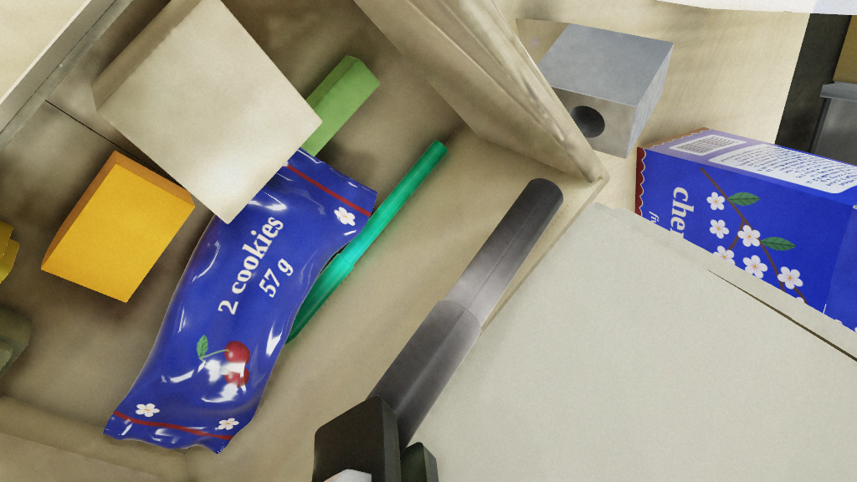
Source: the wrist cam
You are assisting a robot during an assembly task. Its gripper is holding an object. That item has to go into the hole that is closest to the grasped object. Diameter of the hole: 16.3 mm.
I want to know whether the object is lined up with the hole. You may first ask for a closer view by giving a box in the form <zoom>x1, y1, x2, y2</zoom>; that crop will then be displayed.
<zoom>390, 30, 660, 300</zoom>
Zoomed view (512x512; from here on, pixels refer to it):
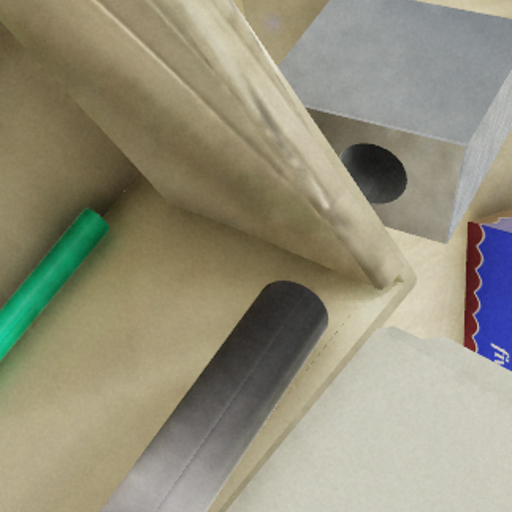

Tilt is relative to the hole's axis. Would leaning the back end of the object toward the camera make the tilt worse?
Yes

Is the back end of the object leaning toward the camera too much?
Yes

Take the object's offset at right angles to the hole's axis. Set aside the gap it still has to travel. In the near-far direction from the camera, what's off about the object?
It's too near the camera.

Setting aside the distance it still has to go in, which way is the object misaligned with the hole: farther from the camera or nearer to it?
Nearer

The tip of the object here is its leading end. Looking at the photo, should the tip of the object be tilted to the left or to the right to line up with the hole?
To the left.

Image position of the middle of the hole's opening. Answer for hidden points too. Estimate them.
(371, 174)

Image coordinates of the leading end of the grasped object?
(294, 308)

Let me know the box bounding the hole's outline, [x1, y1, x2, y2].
[336, 143, 407, 203]

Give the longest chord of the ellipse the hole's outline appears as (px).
74

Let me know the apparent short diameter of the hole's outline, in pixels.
56

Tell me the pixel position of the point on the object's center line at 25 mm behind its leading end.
(237, 391)

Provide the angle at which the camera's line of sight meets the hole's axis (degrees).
43

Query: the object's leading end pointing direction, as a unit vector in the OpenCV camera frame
[0.54, -0.67, 0.51]

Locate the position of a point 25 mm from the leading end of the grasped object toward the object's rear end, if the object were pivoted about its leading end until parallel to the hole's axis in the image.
(238, 396)

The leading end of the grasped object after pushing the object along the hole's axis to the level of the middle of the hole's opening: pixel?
(384, 168)

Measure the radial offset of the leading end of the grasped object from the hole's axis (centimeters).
0.39
